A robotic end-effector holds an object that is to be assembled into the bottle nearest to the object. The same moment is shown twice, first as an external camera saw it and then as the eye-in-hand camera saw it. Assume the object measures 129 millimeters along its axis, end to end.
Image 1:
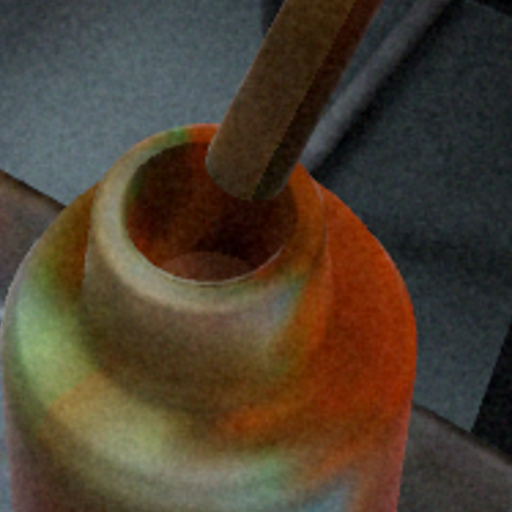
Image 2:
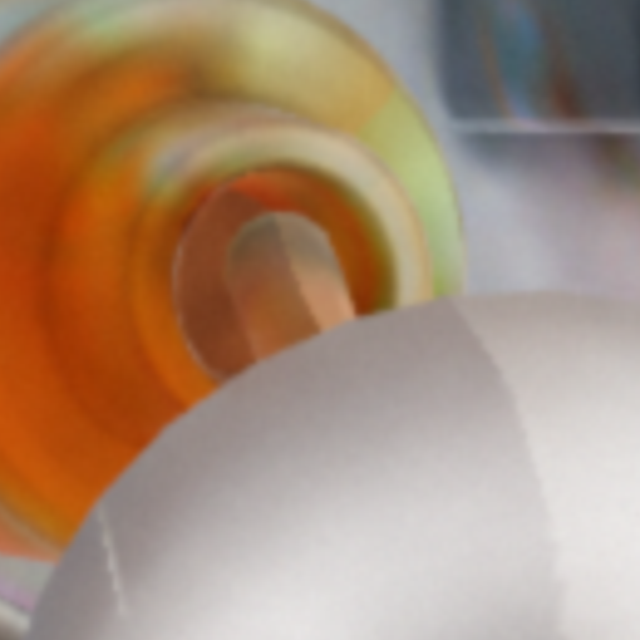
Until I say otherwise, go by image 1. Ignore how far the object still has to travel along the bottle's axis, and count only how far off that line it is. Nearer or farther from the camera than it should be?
nearer

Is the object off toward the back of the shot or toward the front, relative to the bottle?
Toward the front

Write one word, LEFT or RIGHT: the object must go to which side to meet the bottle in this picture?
LEFT

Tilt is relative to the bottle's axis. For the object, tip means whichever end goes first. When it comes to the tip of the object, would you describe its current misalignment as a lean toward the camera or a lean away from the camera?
Toward

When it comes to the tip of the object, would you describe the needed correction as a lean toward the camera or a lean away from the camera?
Away

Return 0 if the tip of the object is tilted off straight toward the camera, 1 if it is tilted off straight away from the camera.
0

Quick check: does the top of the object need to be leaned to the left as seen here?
Yes.

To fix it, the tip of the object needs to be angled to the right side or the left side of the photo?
It needs to be angled to the right side.

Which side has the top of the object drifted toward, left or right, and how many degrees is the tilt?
Right, 14°
